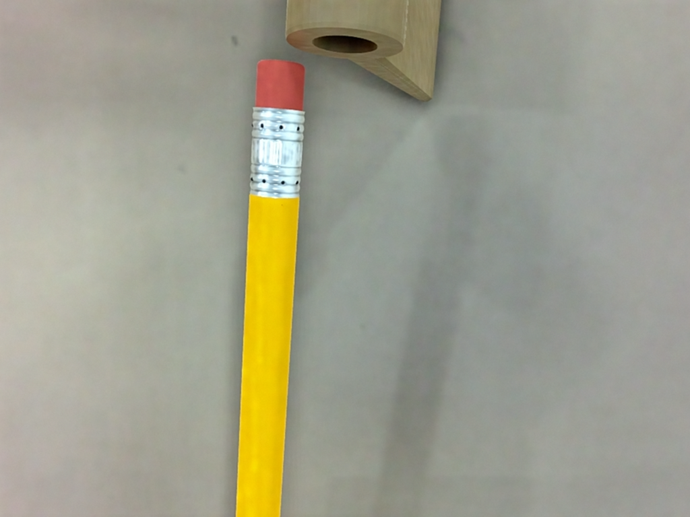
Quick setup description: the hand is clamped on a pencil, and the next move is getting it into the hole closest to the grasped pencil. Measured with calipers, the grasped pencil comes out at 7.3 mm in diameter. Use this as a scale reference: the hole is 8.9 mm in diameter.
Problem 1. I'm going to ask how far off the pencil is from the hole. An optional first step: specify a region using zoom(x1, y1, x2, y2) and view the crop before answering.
zoom(110, 10, 460, 360)
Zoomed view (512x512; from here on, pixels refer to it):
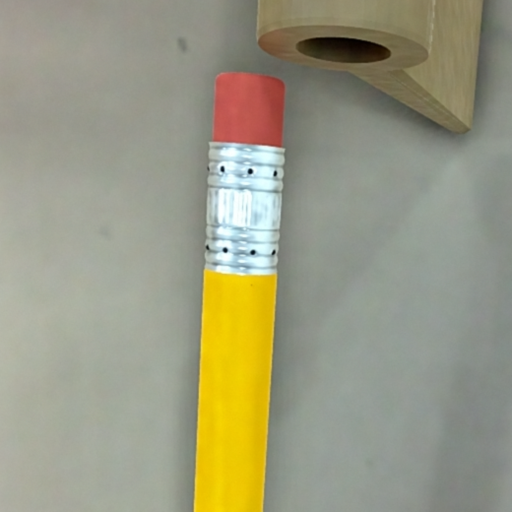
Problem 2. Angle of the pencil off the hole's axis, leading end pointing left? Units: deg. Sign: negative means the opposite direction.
0
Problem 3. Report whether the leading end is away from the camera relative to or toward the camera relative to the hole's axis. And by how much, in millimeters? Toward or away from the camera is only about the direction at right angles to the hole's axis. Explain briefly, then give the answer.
Leading end at (250, 76), hole at (343, 50)
Gap along the axis ≈ 2.5 mm
Pushed straight in, it lands at (252, 49)
Its miss has a component of 7.4 px away from the camera
Scale that way ≈ 2.74 px/mm
Offset = 7.4 / 2.74 = 2.7 mm
Answer: away, 2.7 mm
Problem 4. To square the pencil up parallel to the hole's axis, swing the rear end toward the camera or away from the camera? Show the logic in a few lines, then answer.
If it were straight, the pencil would be seen about 78° from end-on
It's seen about 83° from end-on
Its rear end leans 83 - 78 = 5° away from the camera, so its leading end points toward the camera
Answer: toward
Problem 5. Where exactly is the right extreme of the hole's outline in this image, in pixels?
(391, 55)
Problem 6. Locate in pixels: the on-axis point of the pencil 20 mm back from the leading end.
(240, 286)
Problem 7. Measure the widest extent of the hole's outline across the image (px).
97 px
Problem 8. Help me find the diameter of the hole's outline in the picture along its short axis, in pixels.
25 px
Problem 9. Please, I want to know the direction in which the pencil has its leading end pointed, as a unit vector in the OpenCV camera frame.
[0.08, -0.97, -0.21]
